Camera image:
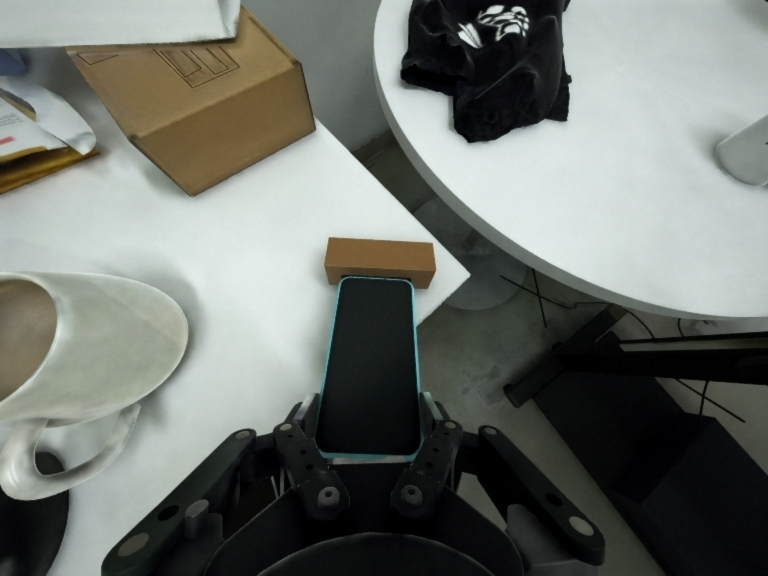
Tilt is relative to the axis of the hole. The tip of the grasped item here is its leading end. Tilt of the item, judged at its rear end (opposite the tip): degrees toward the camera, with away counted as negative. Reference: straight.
5.2°
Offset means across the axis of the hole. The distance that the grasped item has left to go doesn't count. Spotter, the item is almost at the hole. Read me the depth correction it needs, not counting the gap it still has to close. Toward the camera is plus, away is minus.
-11 mm
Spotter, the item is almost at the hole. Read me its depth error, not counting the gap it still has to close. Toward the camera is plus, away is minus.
+11 mm
